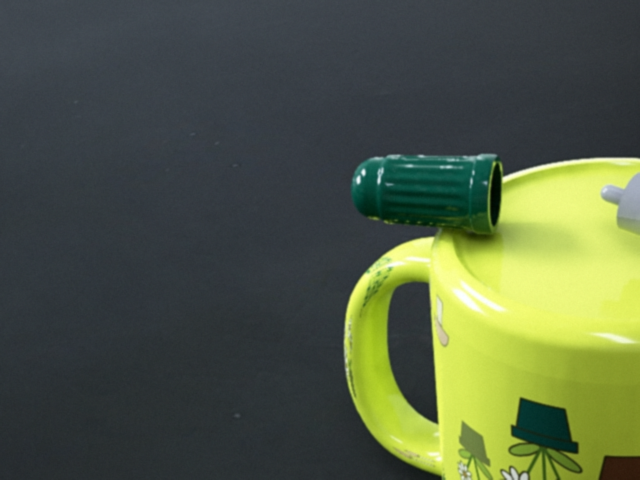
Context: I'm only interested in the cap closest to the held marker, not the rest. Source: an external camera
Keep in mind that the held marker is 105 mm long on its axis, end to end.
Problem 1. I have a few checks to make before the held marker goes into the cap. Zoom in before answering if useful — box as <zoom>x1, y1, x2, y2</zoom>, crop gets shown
<zoom>390, 60, 640, 310</zoom>
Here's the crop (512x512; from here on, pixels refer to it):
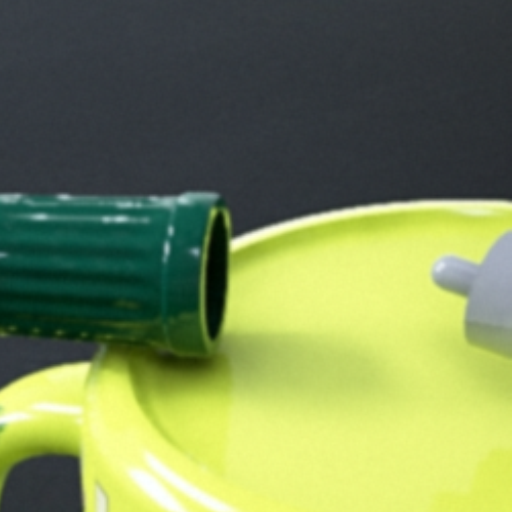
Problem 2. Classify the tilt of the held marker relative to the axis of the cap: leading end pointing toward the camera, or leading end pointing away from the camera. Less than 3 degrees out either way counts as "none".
away
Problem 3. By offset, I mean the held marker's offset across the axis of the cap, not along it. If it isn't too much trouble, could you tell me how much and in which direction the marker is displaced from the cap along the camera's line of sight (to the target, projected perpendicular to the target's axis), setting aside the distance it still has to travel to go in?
4.5 mm toward the camera
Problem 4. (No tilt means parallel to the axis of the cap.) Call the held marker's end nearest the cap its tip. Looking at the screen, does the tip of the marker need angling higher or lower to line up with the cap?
Lower
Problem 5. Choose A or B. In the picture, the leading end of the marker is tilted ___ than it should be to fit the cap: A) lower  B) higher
B
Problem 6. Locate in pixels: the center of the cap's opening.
[216, 275]
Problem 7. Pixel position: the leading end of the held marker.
[433, 267]
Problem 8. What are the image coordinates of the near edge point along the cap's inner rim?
[204, 275]
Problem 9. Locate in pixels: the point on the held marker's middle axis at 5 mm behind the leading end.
[474, 281]
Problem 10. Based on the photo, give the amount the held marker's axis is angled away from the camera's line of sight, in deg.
68
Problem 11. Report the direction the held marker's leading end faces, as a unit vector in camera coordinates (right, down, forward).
[-0.77, -0.33, 0.54]
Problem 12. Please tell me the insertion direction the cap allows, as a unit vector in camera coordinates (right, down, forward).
[-0.95, -0.06, 0.30]
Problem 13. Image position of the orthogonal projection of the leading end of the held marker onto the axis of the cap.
[436, 287]
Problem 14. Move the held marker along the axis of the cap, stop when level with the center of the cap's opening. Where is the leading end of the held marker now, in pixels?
[210, 256]
